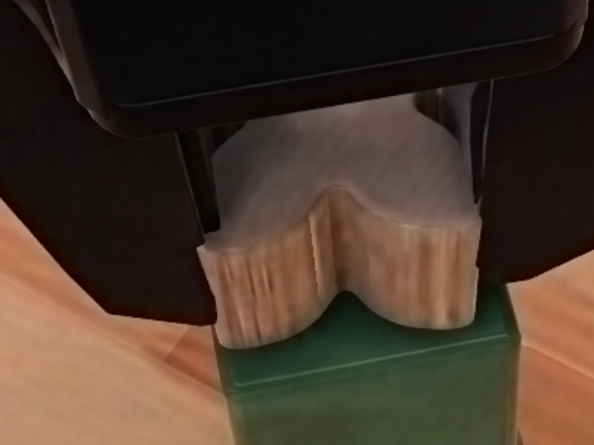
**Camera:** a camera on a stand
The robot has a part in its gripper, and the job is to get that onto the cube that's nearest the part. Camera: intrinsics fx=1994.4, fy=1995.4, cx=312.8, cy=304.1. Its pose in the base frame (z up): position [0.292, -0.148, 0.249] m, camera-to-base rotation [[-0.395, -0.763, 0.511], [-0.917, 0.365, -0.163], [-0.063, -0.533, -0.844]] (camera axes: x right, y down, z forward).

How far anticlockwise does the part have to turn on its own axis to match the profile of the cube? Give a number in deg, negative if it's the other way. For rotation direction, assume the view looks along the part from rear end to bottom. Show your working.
Across its bottom, its midline runs from (210, 234) to (467, 210)
Matched to the cube, that would run from (212, 247) to (464, 197)
So it's rolled about 6° clockwise
Answer: 6

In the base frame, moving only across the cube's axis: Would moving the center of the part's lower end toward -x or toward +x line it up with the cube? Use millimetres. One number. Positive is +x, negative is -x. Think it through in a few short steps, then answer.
Move to the right ≈ 0.5 mm, along [-0.33, -0.94, 0.00]
Move further from the camera ≈ 0.1 mm, along [0.94, -0.33, 0.00]
x: 0.5 × -0.33 + 0.1 × 0.94 = -0.1 mm
Answer: -0.1

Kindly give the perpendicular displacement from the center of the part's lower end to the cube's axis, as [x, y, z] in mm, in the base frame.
[-0.1, -0.5, 0.0]

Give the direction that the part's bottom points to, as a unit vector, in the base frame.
[0.19, -0.06, -0.98]

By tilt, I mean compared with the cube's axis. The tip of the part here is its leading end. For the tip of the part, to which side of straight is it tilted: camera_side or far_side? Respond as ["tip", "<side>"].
["tip", "far_side"]

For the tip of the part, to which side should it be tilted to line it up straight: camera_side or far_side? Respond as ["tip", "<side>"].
["tip", "camera_side"]

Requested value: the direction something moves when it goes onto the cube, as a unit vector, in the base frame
[0.00, 0.00, -1.00]

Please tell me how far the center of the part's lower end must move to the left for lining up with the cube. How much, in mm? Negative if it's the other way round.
-0.5

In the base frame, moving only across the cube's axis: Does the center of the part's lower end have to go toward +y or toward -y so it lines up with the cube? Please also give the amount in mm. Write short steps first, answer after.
Move to the right ≈ 0.5 mm, along [-0.33, -0.94, 0.00]
Move further from the camera ≈ 0.1 mm, along [0.94, -0.33, 0.00]
y: 0.5 × -0.94 + 0.1 × -0.33 = -0.5 mm
Answer: 0.5 mm -y

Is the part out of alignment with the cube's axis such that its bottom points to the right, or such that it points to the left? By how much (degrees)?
0°
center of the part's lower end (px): (338, 222)
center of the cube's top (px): (345, 242)
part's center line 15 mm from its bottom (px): (333, 155)
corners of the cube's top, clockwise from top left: (178, 151), (457, 99), (525, 339), (223, 397)
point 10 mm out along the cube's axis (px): (340, 182)
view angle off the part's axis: 23°
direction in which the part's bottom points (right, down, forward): [0.04, 0.35, 0.93]
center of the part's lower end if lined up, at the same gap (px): (343, 221)
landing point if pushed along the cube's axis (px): (340, 243)
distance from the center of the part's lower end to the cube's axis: 0.5 mm
